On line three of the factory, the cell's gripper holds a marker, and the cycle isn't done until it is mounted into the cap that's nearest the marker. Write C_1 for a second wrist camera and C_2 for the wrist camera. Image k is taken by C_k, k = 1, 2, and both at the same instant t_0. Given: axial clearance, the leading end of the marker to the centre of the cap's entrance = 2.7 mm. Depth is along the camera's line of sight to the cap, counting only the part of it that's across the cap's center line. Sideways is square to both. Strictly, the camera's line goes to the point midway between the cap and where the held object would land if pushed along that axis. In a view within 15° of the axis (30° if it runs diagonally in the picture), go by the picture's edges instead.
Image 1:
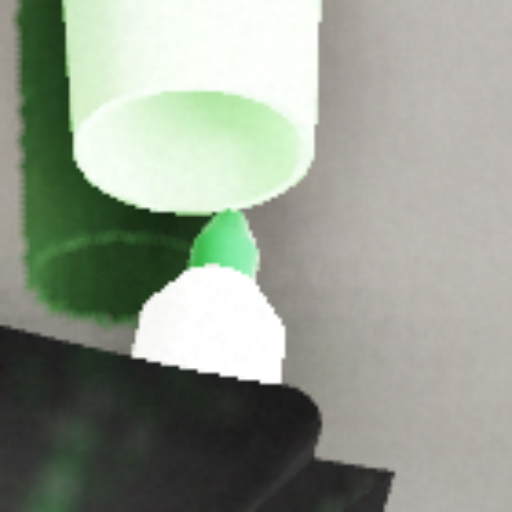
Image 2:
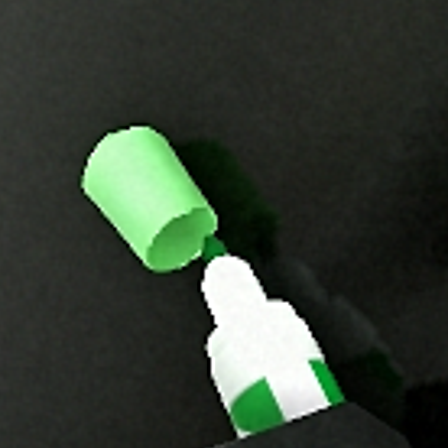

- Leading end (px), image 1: (231, 214)
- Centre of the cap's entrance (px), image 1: (194, 153)
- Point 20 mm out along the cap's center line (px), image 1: (198, 439)
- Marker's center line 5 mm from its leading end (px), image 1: (221, 276)
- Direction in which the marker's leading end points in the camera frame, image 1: [0.13, -0.87, 0.47]
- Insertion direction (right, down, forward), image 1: [-0.03, -0.93, 0.36]
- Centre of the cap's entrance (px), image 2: (182, 240)
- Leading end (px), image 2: (207, 237)
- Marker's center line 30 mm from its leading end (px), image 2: (277, 388)
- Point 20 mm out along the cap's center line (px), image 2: (241, 320)
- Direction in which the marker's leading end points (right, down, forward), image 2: [-0.40, -0.66, 0.64]
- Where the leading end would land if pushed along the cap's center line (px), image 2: (199, 227)
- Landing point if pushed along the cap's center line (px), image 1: (230, 179)

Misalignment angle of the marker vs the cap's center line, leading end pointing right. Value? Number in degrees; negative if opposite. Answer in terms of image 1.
9

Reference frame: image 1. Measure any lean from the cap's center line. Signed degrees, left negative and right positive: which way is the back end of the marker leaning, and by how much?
-9°

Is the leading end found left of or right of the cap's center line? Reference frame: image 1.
Right

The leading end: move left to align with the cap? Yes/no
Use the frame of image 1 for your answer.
Yes

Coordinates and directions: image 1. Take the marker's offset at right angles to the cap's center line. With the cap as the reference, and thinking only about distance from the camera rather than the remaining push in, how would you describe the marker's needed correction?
Closer to the camera

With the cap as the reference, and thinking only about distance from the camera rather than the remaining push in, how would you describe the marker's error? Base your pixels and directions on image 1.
Further from the camera than the target

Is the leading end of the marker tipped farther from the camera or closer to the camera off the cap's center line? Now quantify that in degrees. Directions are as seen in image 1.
Farther, 7°

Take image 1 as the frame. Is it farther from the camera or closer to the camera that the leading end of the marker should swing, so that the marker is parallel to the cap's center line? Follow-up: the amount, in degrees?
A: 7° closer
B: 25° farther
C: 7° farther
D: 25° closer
A

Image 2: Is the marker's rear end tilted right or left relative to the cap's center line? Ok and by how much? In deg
Left, 11°

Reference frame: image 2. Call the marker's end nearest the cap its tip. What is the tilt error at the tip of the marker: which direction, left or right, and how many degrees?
Right, 11°
